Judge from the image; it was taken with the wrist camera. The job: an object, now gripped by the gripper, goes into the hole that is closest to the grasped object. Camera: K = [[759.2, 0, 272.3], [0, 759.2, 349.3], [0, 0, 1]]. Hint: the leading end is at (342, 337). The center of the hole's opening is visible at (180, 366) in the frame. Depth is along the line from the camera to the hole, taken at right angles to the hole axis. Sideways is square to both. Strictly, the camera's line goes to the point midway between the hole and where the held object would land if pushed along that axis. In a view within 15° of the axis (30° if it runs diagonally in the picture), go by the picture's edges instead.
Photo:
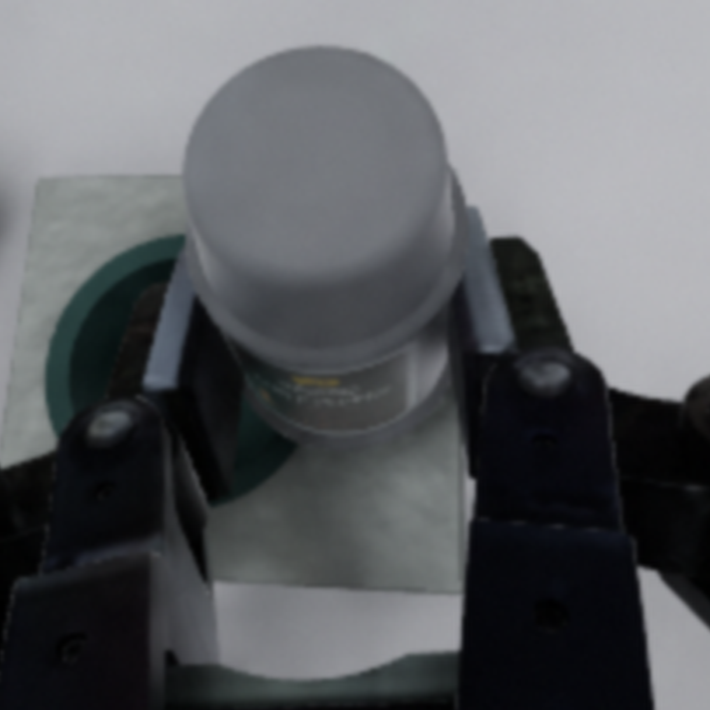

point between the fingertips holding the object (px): (331, 279)
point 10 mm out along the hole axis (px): (167, 354)
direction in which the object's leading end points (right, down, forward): [0.14, 0.28, 0.95]
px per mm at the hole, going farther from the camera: 4.6
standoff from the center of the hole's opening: 5.8 mm
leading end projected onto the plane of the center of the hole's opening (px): (344, 345)
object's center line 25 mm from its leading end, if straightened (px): (336, 294)
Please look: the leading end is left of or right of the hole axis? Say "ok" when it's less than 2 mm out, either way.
right
